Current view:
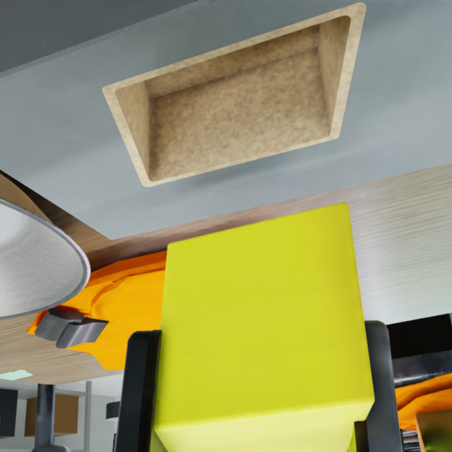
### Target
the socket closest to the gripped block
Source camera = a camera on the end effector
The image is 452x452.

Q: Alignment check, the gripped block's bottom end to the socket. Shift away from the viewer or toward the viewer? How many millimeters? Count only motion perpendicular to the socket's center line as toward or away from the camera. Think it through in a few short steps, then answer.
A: Leading end at (253, 261), socket at (230, 115)
Gap along the axis ≈ 22.4 mm
Pushed straight in, it lands at (247, 173)
Its miss has a component of 58.9 px away from the viewer
Scale that way ≈ 2.55 px/mm
Offset = 58.9 / 2.55 = 23.1 mm
So: 23.1 mm toward
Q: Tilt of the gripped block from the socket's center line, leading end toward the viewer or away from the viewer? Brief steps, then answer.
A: If it were straight, the gripped block would be seen about 69° from end-on
It's seen about 56° from end-on
Its rear end leans 69 - 56 = 13° toward the viewer, so its leading end points away from the viewer
So: away
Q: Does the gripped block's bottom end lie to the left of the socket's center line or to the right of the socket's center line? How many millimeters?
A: 2.7 mm right
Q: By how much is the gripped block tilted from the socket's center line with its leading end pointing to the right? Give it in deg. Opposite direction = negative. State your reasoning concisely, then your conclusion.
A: Leading end at (253, 261)
30 mm back along its center line: (255, 389)
If it were straight, that would be at (264, 397)
The difference has a component of 8.1 px to the left
At about 5.02 px/mm, that's 8.1 / 5.02 = 1.6 mm
Its rear end leans asin(1.6 / 30) = 3° that way, so its leading end points to the right
So: 3
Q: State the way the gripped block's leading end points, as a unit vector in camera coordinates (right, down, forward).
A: [0.00, -0.83, 0.55]
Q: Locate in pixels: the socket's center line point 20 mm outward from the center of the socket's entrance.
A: (236, 205)
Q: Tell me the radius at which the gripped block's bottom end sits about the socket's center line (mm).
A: 23.3
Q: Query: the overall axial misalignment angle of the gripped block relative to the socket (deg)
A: 13
